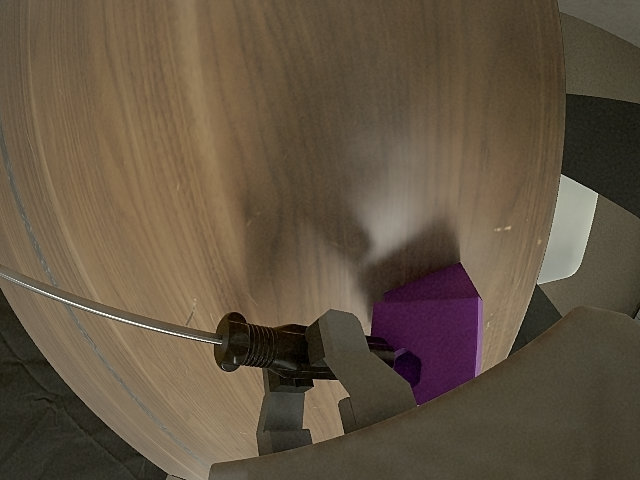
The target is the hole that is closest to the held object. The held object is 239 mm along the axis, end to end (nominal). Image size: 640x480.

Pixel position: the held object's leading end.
(383, 358)
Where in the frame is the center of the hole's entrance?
(401, 370)
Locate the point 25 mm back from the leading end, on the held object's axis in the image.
(349, 356)
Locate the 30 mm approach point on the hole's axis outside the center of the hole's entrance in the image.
(372, 371)
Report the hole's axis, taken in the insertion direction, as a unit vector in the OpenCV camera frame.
[0.65, 0.35, 0.67]
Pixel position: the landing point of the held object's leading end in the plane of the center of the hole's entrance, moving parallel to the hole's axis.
(385, 358)
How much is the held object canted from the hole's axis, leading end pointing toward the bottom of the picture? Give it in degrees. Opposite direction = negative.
0
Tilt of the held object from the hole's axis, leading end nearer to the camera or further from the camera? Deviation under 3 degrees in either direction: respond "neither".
Nearer
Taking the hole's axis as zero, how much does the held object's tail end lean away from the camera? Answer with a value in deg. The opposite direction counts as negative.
12
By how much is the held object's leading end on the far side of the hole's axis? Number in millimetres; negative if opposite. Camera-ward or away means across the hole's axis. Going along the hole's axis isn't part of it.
10
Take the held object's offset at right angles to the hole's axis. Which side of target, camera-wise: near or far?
Far.
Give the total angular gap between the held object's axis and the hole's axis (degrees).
12
